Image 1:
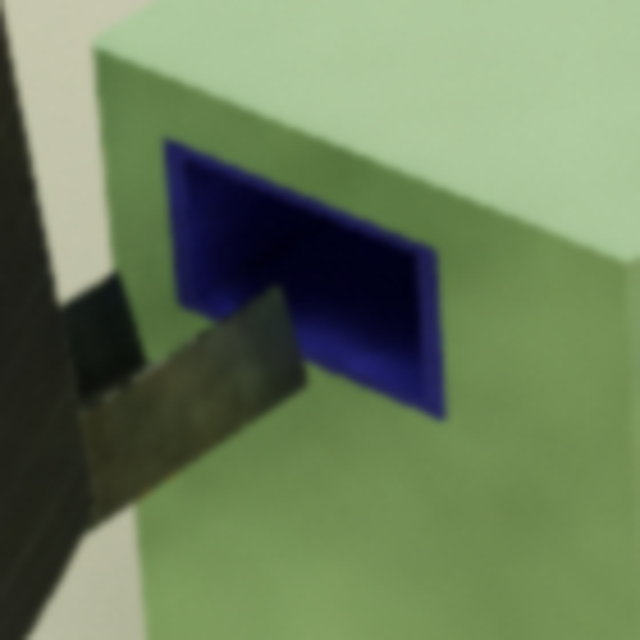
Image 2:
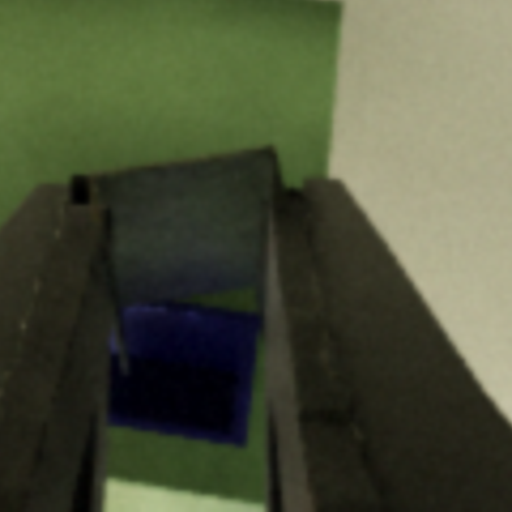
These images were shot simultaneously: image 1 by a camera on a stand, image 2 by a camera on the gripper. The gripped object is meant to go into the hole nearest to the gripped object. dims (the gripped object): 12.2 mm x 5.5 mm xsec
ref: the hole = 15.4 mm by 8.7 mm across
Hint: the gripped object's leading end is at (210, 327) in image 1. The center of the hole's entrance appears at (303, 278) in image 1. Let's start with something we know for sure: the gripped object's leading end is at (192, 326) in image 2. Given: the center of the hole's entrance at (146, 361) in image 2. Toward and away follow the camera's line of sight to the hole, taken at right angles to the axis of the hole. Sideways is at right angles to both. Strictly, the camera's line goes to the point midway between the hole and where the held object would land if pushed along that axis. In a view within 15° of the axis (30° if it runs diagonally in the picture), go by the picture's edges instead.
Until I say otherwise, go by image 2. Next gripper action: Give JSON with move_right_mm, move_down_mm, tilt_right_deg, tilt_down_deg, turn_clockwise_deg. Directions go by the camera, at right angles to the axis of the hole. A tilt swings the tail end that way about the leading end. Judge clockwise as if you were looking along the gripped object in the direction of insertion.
{"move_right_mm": -3.8, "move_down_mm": 2.0, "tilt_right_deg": 0, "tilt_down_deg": 0, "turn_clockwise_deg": 17}
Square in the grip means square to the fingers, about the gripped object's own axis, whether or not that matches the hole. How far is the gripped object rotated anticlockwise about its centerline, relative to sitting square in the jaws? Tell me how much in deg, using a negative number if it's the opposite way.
10
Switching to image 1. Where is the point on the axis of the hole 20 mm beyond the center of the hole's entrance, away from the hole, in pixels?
(28, 460)
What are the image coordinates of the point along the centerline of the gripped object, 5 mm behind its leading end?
(143, 371)
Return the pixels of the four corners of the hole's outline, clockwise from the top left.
(183, 157), (416, 254), (425, 401), (195, 301)
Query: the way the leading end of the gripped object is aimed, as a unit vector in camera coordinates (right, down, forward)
[0.70, -0.41, 0.58]
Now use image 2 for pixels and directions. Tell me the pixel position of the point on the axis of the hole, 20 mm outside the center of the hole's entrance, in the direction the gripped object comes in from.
(138, 300)
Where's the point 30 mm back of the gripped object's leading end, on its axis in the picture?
(188, 219)
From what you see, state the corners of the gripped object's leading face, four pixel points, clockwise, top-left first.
(115, 303), (258, 280), (270, 350), (122, 374)
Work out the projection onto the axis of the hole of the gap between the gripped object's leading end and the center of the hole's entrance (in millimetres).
3 mm
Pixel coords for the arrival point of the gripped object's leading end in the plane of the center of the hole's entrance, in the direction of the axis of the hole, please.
(192, 336)
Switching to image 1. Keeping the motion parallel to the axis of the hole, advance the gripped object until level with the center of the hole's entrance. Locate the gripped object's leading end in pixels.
(254, 298)
